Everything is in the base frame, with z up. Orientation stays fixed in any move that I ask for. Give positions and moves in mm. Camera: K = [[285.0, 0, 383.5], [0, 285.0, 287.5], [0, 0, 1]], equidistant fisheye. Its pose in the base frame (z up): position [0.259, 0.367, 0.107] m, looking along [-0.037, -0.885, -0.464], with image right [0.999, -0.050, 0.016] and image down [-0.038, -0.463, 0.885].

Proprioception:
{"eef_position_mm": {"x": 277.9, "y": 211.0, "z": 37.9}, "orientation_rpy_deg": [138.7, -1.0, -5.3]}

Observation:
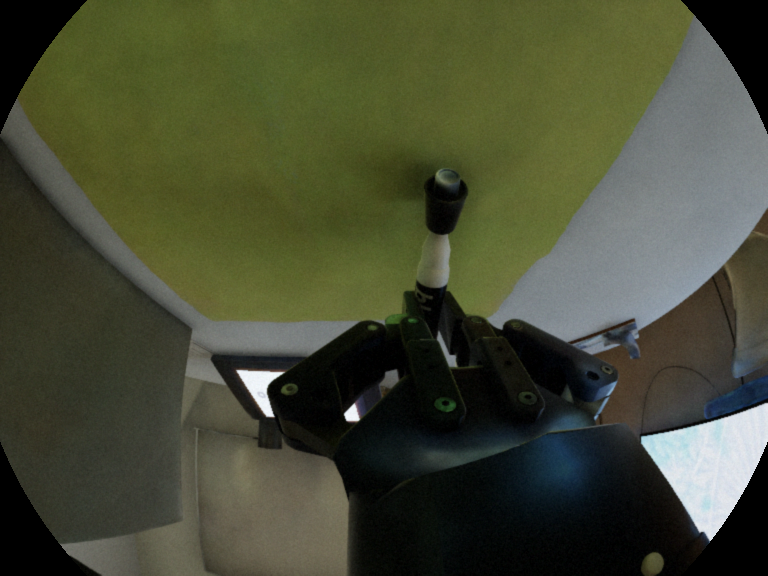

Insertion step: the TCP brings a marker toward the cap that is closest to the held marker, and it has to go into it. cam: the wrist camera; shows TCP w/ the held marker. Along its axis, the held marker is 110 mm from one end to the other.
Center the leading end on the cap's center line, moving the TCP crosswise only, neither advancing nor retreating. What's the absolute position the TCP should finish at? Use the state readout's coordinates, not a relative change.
{"x": 278.7, "y": 211.0, "z": 35.7}
